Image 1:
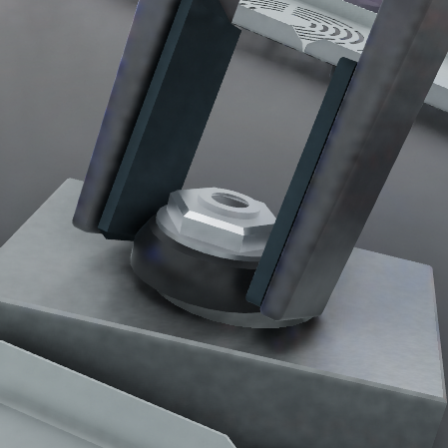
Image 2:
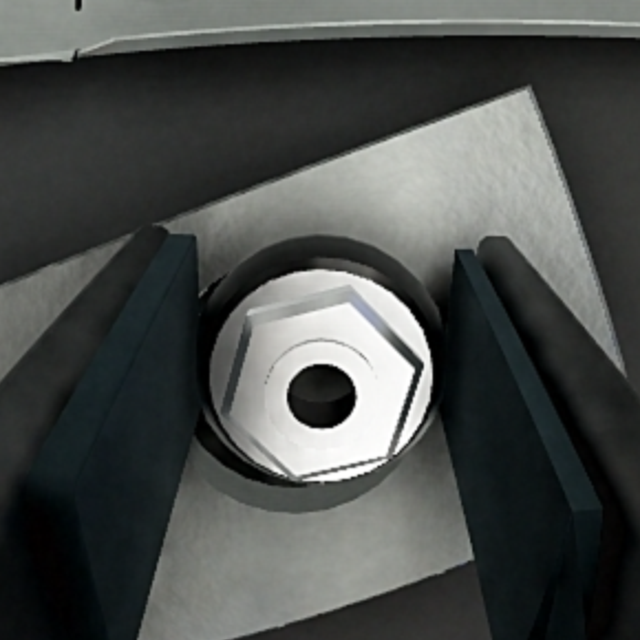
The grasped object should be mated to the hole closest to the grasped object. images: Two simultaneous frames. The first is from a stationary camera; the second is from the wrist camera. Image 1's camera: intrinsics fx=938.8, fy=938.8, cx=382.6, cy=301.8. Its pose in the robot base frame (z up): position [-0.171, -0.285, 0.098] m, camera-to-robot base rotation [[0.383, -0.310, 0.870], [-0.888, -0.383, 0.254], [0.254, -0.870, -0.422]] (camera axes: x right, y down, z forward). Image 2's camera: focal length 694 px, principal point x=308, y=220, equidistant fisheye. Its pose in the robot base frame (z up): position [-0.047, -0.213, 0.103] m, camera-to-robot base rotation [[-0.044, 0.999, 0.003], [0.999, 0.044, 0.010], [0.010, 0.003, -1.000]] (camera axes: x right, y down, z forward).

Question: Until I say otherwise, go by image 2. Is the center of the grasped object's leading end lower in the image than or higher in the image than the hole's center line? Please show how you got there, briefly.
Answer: Leading end at x=320, y=357, hole at x=293, y=391
Gap along the axis ≈ 2.0 mm
Pushed straight in, it lands at x=319, y=353
Its miss has a component of 37.1 px toward the top of the picture
Scale that way ≈ 7.87 px/mm
Offset = 37.1 / 7.87 = 4.7 mm
=> Higher

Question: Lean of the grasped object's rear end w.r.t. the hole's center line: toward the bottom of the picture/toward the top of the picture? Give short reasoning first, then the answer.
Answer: Leading end at x=320, y=357
10 mm back along its center line: x=321, y=381
If it were straight, that would be at x=322, y=375
The difference has a component of 6.1 px toward the bottom of the picture
At about 9.15 px/mm, that's 6.1 / 9.15 = 0.7 mm
Its rear end leans asin(0.7 / 10) = 4° that way, so its leading end points toward the top of the picture
=> Down

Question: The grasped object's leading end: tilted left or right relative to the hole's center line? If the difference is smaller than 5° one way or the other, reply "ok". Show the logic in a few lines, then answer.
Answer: Leading end at x=320, y=357
10 mm back along its center line: x=321, y=381
If it were straight, that would be at x=322, y=375
The difference has a component of 1.4 px left
At about 9.47 px/mm, that's 1.4 / 9.47 = 0.1 mm
Its rear end leans asin(0.1 / 10) = 1° that way, so its leading end points right
=> ok

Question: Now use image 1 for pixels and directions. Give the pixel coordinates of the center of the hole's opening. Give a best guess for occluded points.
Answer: x=236, y=283

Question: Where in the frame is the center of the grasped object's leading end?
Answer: x=211, y=275

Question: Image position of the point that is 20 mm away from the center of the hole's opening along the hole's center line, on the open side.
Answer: x=257, y=186

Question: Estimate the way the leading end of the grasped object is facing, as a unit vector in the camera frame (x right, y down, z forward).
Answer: [-0.29, 0.88, 0.37]

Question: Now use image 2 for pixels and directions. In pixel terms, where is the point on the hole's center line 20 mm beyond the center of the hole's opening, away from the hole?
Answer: x=291, y=441

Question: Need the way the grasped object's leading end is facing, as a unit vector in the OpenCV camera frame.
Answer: [0.00, -0.07, 1.00]

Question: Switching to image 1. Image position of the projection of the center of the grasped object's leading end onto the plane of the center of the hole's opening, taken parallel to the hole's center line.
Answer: x=209, y=284
